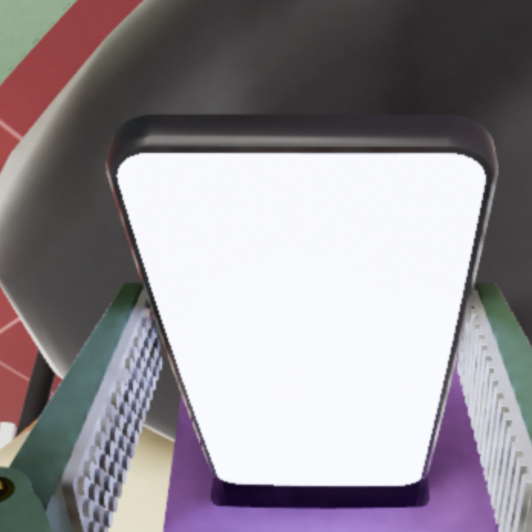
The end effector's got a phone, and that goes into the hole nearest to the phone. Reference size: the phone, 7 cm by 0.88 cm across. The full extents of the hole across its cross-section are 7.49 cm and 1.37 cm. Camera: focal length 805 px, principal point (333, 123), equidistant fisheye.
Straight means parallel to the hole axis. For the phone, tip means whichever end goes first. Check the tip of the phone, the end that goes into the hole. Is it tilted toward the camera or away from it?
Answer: Away from it
